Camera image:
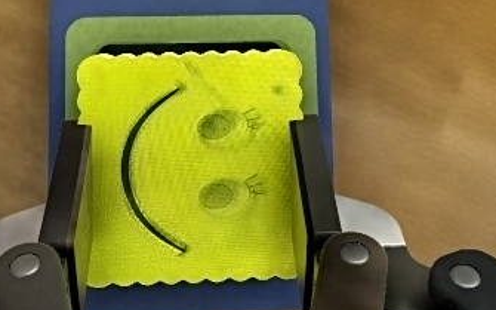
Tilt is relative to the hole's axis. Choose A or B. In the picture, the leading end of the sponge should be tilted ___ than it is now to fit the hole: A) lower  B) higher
A
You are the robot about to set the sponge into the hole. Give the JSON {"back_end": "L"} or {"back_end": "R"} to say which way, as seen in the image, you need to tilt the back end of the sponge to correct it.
{"back_end": "R"}
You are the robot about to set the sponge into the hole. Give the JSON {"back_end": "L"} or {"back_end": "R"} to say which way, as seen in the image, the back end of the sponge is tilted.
{"back_end": "L"}
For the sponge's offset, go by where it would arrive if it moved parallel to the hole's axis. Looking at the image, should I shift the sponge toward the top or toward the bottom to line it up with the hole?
Shift it toward the top of the image.
